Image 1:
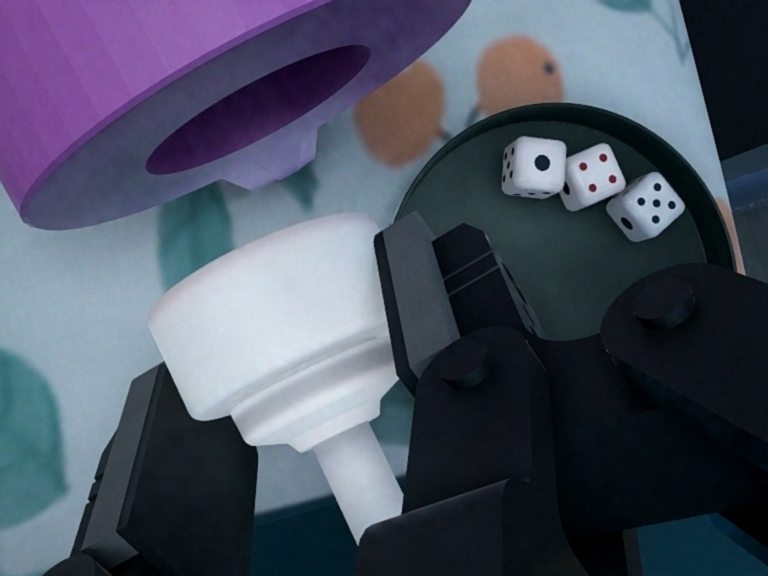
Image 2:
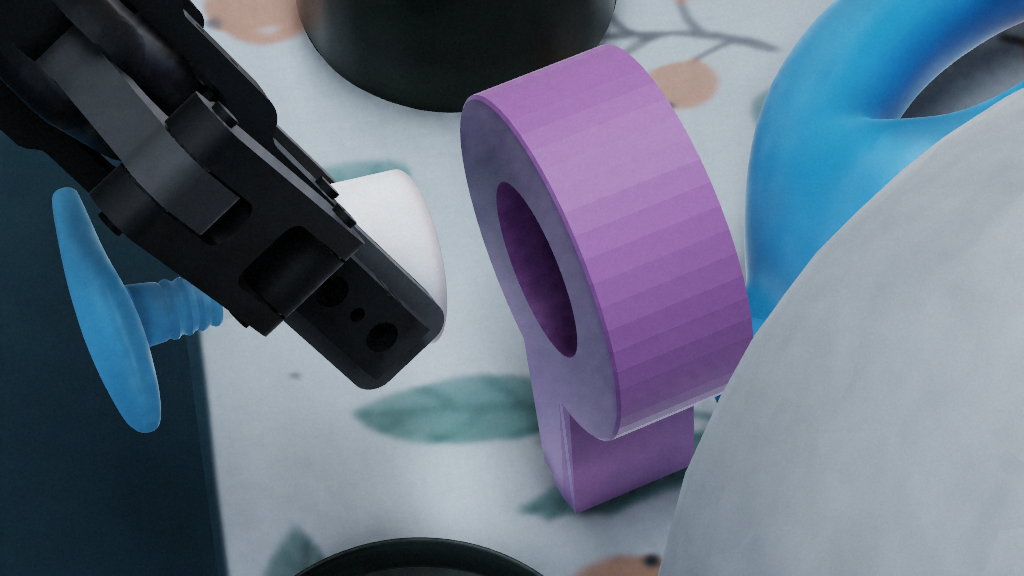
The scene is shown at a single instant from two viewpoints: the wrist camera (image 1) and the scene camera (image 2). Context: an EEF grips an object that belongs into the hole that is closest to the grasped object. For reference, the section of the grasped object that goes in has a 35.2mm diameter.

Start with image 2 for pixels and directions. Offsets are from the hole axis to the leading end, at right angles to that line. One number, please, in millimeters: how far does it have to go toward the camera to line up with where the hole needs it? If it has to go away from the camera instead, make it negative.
+2.8 mm
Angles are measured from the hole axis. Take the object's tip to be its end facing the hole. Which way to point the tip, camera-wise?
Toward the camera.
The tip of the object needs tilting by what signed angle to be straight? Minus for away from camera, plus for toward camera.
+7°
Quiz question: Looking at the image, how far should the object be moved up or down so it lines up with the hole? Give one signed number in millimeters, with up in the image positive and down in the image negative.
-11.5 mm
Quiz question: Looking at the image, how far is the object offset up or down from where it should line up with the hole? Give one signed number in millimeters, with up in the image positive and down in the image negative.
+11.5 mm
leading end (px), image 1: (262, 271)
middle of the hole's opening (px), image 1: (260, 112)
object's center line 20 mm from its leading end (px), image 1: (323, 397)
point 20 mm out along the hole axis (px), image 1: (325, 231)
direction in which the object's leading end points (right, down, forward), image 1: [-0.44, -0.88, 0.16]
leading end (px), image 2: (415, 256)
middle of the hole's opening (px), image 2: (536, 269)
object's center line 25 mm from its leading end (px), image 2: (296, 282)
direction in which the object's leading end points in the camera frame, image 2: [0.92, -0.21, 0.33]
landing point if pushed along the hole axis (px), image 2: (511, 217)
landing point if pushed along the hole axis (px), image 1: (191, 141)
